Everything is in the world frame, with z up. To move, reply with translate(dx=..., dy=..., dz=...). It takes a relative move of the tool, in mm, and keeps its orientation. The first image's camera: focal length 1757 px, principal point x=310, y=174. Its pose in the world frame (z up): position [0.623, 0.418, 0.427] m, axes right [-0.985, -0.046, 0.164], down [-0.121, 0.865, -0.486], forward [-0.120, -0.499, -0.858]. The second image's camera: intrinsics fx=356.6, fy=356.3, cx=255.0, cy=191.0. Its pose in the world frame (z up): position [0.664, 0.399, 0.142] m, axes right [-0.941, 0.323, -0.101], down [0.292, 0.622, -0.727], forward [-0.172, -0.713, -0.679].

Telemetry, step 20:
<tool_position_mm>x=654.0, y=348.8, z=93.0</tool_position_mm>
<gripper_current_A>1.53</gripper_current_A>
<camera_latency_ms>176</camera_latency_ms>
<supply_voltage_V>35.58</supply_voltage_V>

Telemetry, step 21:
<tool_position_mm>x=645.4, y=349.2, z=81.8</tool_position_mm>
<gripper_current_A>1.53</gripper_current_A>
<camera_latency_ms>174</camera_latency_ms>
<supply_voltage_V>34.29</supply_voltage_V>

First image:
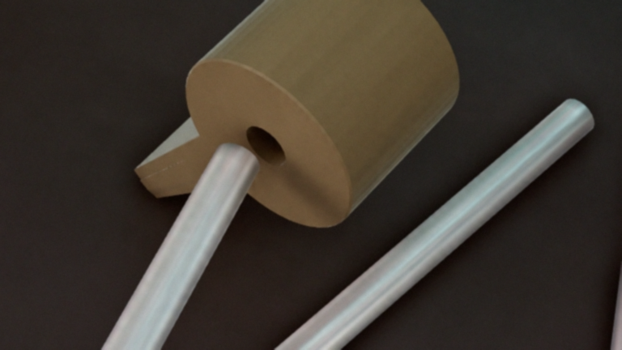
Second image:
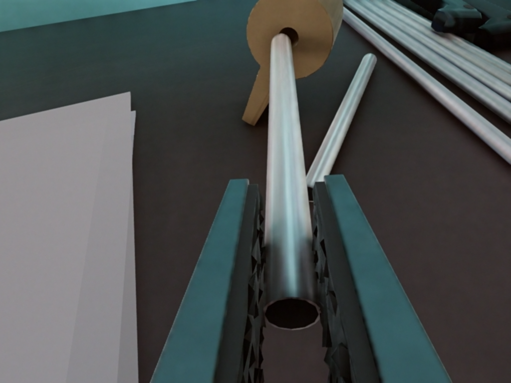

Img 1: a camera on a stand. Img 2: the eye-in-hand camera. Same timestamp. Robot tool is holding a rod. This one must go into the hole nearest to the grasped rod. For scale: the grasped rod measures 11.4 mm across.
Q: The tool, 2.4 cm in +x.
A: translate(dx=24.0, dy=0.0, dz=0.0)

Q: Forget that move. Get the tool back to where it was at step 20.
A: translate(dx=8.6, dy=-0.4, dz=11.2)

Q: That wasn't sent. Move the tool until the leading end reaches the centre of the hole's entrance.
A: translate(dx=-6.4, dy=-4.2, dz=0.7)
